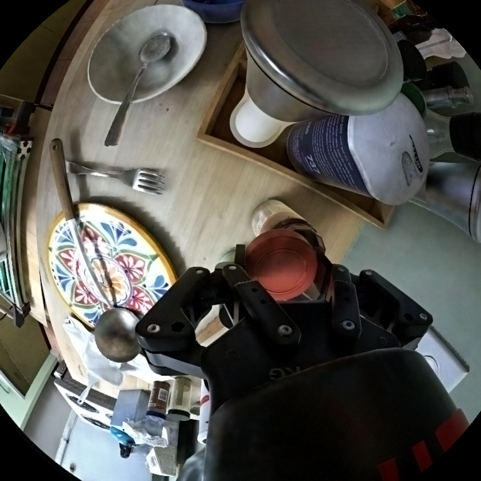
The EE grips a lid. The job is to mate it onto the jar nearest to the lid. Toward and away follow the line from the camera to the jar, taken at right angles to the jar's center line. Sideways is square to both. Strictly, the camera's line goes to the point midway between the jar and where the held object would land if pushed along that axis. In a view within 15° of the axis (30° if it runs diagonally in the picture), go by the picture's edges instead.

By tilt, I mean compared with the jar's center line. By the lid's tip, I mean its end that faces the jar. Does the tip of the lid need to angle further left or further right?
Further left

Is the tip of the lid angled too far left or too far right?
Too far right

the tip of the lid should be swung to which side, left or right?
left

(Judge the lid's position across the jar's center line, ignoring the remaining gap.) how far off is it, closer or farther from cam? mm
closer, 12.1 mm

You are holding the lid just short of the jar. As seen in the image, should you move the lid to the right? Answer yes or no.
Yes

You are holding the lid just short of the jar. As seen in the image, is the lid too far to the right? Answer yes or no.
No

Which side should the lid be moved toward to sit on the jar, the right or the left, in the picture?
right
